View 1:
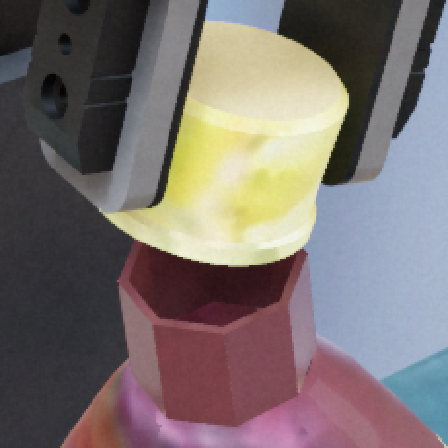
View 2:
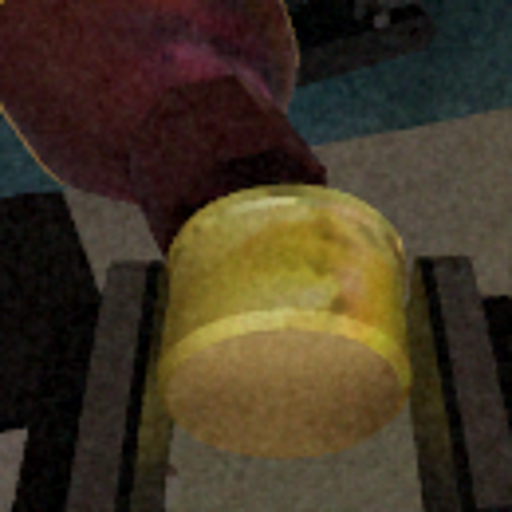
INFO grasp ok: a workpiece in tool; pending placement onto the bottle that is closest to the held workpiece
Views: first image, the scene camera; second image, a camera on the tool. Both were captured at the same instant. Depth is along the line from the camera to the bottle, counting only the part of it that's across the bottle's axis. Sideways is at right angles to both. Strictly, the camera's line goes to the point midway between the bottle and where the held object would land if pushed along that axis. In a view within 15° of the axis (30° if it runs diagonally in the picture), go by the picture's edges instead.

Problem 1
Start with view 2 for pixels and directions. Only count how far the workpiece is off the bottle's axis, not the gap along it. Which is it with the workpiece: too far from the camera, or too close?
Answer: Too far from the camera, 0.6 mm.

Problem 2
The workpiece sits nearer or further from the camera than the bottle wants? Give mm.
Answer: Further, 0.6 mm.

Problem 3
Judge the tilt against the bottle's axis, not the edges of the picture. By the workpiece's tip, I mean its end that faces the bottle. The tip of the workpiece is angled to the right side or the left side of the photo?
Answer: It is angled to the right side.

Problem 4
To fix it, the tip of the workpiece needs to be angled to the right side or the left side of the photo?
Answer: It needs to be angled to the left side.

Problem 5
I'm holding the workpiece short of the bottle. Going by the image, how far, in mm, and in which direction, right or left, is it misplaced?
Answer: 0.6 mm, right

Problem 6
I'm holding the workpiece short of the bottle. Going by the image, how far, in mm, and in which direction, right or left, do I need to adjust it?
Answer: 0.6 mm, left
